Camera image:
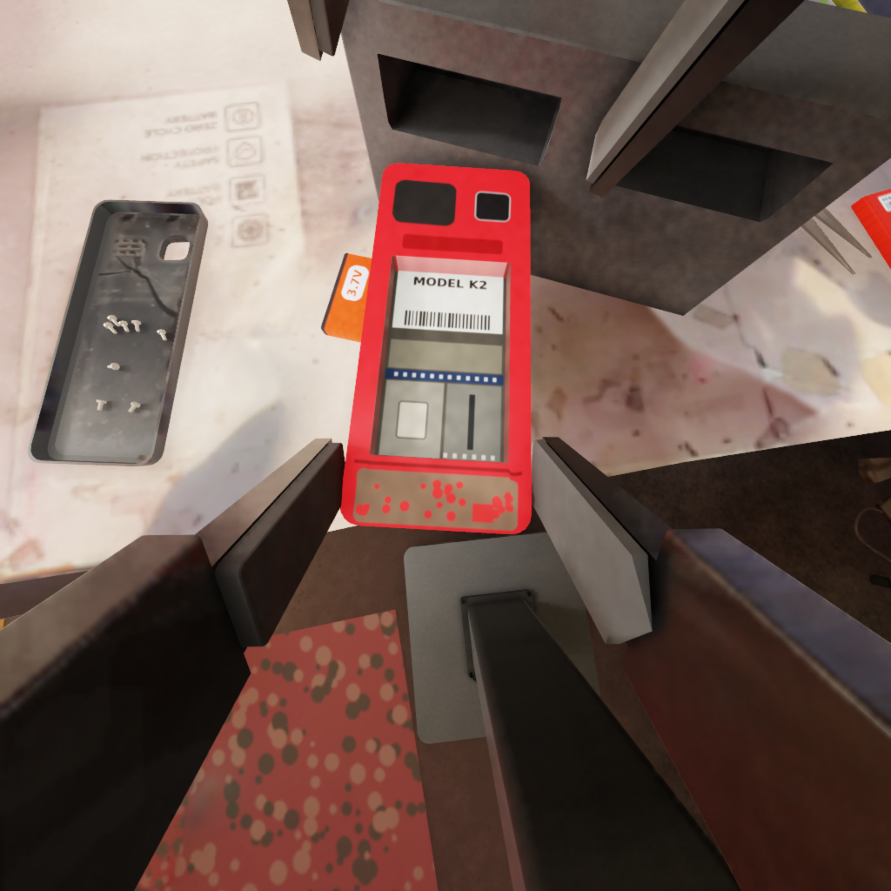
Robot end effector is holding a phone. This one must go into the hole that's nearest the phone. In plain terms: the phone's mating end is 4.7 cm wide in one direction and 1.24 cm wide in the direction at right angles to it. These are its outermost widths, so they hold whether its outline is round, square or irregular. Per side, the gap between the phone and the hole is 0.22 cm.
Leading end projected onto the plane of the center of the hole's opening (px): (461, 171)
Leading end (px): (456, 187)
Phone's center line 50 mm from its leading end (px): (448, 315)
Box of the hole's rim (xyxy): [377, 53, 562, 167]
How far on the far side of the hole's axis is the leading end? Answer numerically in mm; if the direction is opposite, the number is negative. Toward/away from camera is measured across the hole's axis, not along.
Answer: +15.1
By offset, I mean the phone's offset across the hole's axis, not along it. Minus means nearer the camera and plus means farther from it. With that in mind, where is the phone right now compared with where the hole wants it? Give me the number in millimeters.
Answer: +15.1 mm
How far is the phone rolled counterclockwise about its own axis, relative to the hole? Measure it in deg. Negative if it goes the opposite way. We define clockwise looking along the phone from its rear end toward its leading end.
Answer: 0
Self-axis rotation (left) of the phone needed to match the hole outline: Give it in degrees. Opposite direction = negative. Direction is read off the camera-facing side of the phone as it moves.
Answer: 0
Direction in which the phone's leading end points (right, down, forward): [0.06, -0.97, 0.22]
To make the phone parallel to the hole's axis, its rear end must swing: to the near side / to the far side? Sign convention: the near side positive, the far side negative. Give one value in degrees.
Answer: -7
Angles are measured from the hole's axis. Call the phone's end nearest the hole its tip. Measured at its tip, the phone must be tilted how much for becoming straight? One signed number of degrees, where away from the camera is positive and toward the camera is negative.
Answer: -7°
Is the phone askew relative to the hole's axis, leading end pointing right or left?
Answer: Left
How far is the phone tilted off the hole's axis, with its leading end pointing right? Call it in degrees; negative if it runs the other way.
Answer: -12
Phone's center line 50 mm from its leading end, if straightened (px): (410, 314)
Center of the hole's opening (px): (466, 114)
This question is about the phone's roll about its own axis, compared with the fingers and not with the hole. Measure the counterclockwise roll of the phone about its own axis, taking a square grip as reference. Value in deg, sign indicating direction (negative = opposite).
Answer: 0
